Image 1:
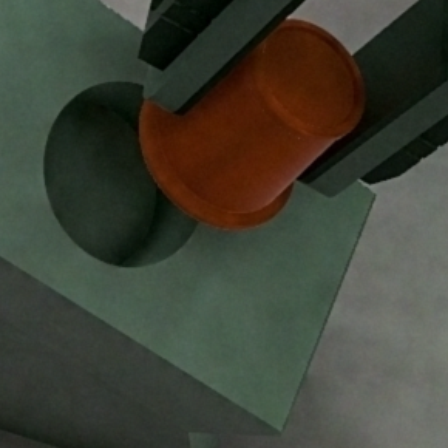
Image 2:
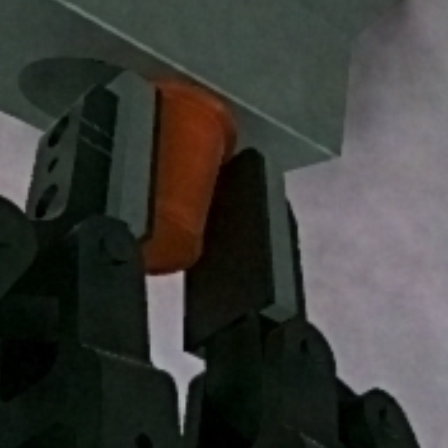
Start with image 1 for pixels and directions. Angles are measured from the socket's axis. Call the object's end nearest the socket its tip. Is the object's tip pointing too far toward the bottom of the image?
Yes
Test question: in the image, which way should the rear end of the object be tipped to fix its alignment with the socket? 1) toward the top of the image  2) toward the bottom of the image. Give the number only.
2
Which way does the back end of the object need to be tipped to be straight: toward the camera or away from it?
The back end needs to be tipped toward the camera.
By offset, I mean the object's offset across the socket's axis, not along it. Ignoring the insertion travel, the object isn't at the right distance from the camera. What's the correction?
Bring it closer to the camera.
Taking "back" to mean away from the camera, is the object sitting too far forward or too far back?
too far back
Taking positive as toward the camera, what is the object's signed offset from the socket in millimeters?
-15 mm
